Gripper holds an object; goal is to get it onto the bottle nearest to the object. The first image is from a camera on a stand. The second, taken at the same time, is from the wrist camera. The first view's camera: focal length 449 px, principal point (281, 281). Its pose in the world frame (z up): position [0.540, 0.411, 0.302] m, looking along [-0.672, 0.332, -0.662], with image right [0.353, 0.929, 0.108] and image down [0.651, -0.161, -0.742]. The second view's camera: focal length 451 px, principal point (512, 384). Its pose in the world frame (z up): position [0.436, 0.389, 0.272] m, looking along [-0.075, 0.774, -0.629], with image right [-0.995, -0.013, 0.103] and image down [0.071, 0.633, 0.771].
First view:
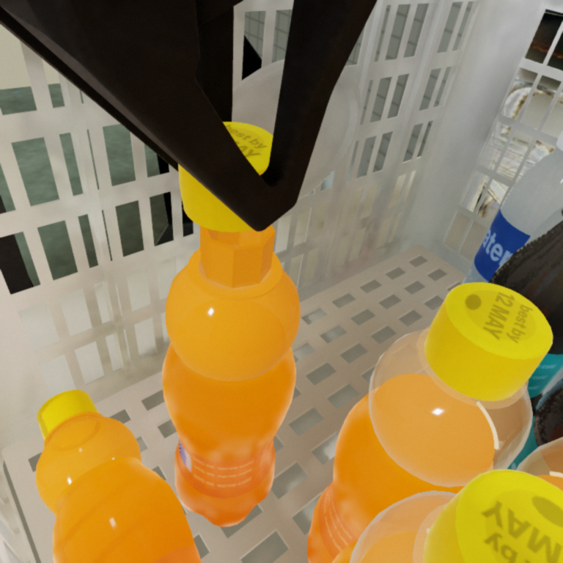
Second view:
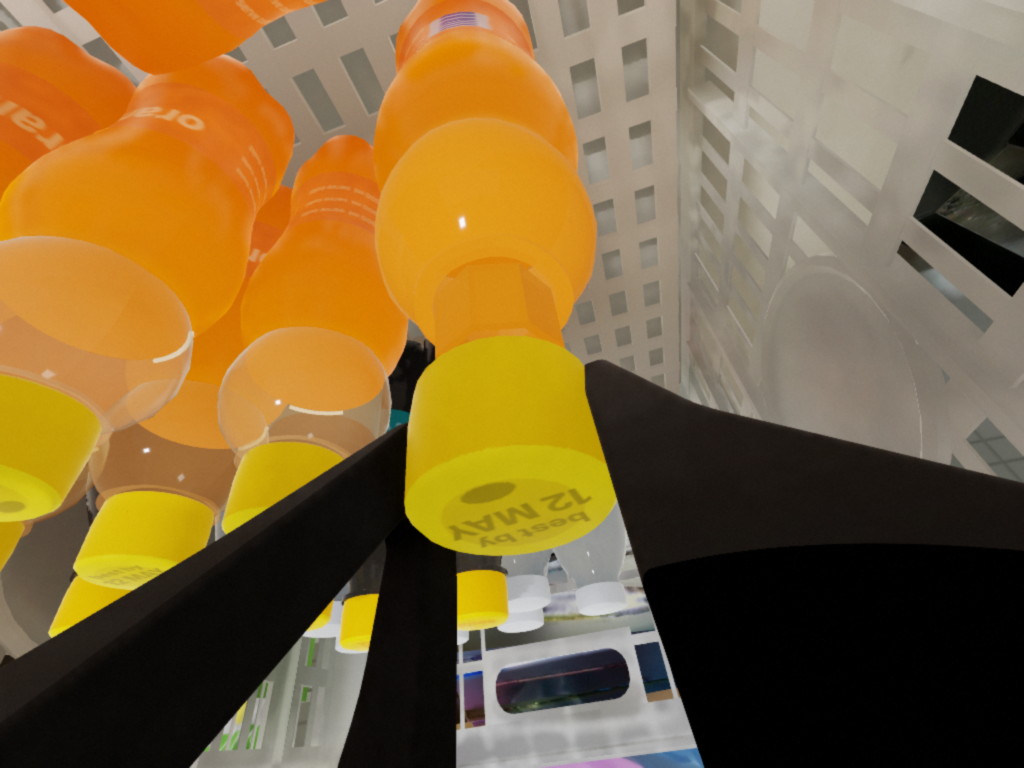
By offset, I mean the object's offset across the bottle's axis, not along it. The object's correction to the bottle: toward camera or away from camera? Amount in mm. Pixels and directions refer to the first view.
Away from camera, 1.0 mm.
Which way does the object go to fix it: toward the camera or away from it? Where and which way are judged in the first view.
Away from the camera, 1.0 mm.
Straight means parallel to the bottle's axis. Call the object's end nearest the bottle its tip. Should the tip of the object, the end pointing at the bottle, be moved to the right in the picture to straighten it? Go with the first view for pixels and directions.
No
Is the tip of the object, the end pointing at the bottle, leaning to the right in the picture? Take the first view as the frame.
Yes
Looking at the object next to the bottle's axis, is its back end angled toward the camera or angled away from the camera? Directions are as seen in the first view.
toward
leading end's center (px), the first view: (231, 203)
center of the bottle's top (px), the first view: (238, 227)
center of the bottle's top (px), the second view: (500, 369)
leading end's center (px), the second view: (503, 402)
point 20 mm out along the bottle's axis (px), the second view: (512, 473)
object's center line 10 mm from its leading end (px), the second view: (509, 456)
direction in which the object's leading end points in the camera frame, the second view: [-0.08, -0.73, 0.67]
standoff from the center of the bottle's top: 9.1 mm
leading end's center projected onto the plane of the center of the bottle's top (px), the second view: (499, 359)
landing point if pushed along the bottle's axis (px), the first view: (230, 228)
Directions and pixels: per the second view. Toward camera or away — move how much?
2.6 mm away from the camera.
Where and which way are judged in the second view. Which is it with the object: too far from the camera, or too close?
Too close to the camera, 2.6 mm.
